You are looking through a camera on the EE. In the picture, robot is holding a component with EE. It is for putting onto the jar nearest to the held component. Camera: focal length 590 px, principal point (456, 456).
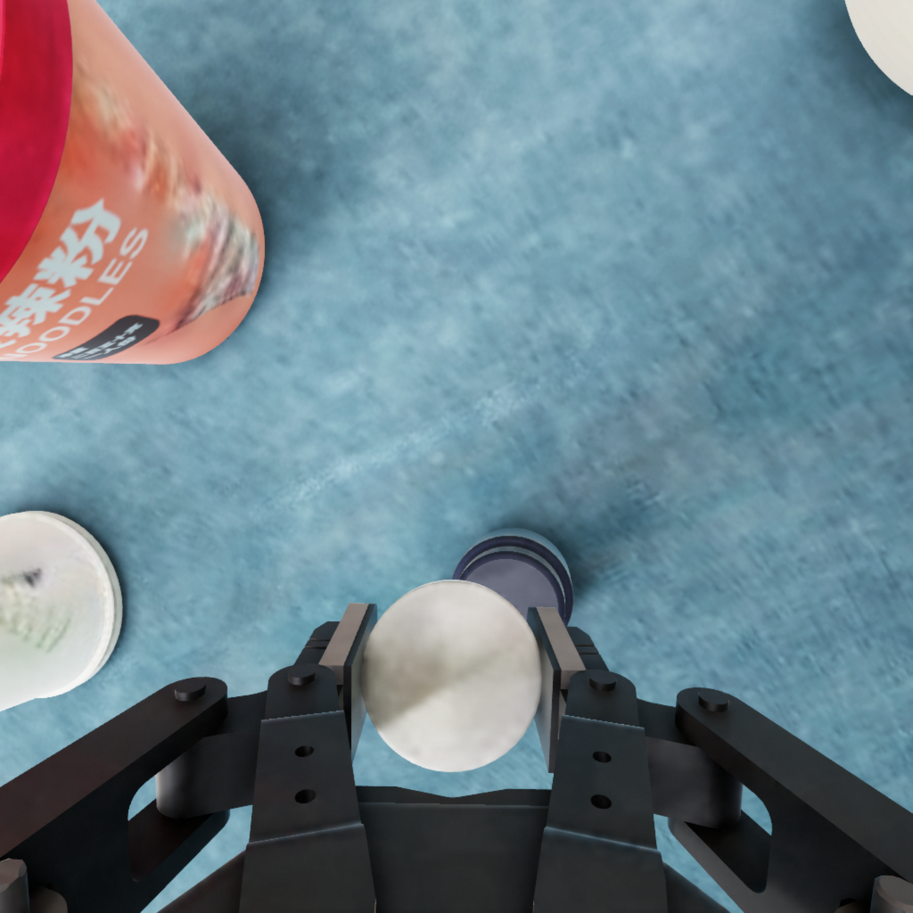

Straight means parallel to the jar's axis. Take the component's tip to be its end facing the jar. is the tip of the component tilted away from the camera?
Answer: yes

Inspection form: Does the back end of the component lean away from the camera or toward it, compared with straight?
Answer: The back end leans 15° toward the camera.

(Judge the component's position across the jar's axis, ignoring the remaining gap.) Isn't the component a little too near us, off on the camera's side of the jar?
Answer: No

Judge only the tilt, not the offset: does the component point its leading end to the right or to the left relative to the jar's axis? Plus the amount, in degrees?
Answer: left, 5°

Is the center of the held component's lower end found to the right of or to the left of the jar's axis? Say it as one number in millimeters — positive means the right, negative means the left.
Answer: -9.0

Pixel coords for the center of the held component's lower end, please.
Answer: (451, 664)

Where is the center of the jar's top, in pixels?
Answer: (507, 609)

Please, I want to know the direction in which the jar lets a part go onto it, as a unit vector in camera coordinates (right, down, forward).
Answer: [0.16, -0.04, 0.99]

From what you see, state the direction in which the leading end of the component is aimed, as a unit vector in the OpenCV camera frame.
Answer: [-0.01, 0.17, 0.98]

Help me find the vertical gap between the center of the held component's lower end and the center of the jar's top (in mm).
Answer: 38.8 mm

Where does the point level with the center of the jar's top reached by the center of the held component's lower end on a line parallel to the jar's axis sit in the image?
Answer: (473, 615)
